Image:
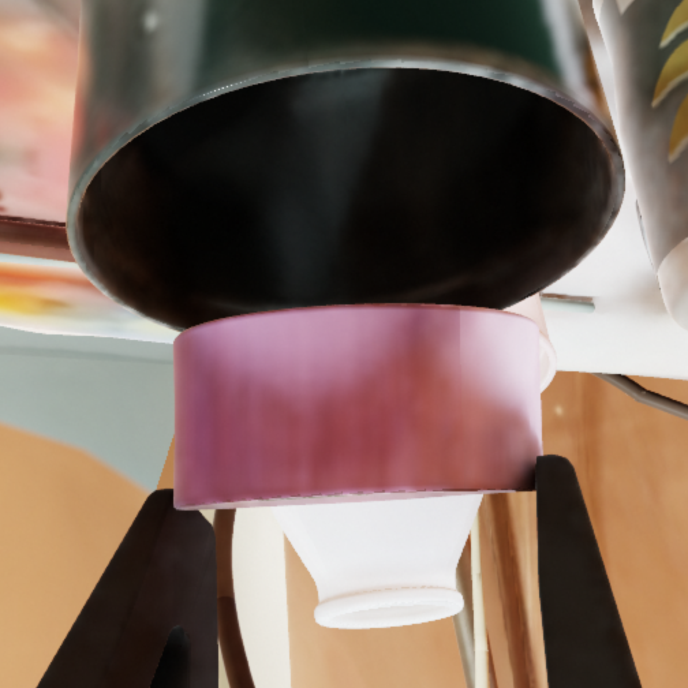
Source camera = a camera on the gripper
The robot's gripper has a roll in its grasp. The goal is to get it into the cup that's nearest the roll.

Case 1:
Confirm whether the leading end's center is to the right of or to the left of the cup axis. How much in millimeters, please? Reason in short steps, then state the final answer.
Leading end at (354, 338), cup at (347, 239)
Gap along the axis ≈ 11.8 mm
Pushed straight in, it lands at (345, 250)
Its miss has a component of 3.4 px left
Scale that way ≈ 8.31 px/mm
Offset = 3.4 / 8.31 = 0.4 mm
So: Left, 0.4 mm

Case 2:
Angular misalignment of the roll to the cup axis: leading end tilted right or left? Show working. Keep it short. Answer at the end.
Leading end at (354, 338)
10 mm back along its center line: (358, 423)
If it were straight, that would be at (362, 418)
The difference has a component of 4.7 px left
At about 8.71 px/mm, that's 4.7 / 8.71 = 0.5 mm
Its back end leans asin(0.5 / 10) = 3° that way, so its leading end points right
So: Right

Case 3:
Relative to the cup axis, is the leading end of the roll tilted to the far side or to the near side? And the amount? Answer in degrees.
Near side, 14 degrees

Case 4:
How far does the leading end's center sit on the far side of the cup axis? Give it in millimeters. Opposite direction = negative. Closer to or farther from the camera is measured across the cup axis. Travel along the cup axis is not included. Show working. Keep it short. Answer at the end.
Leading end at (354, 338), cup at (347, 239)
Gap along the axis ≈ 11.8 mm
Pushed straight in, it lands at (345, 250)
Its miss has a component of 10.3 px to the far side
Scale that way ≈ 4.04 px/mm
Offset = 10.3 / 4.04 = 2.5 mm
So: 2.5

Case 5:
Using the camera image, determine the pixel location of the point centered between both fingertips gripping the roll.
(359, 492)

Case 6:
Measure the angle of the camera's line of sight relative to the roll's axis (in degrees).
80 degrees

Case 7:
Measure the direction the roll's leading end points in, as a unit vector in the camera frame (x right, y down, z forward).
[-0.04, -0.99, 0.14]
